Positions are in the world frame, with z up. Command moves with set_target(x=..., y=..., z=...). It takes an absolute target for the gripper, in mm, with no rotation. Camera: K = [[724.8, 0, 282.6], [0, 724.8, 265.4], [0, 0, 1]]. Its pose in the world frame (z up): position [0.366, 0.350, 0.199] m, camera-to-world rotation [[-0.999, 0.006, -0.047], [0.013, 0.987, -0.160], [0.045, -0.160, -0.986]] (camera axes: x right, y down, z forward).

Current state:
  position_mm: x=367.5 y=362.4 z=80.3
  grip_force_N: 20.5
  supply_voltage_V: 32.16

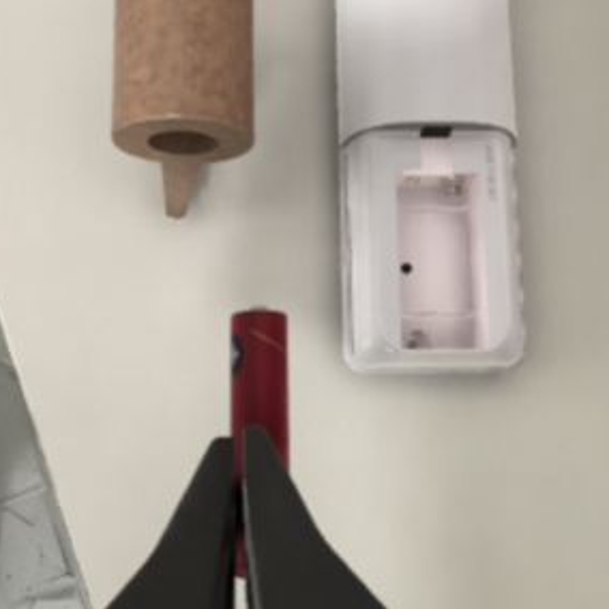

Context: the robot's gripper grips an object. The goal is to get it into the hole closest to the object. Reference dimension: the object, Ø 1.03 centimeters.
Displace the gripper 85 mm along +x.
set_target(x=452.5, y=362.4, z=80.3)
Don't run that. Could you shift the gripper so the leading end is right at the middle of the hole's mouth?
set_target(x=381.6, y=329.8, z=72.5)
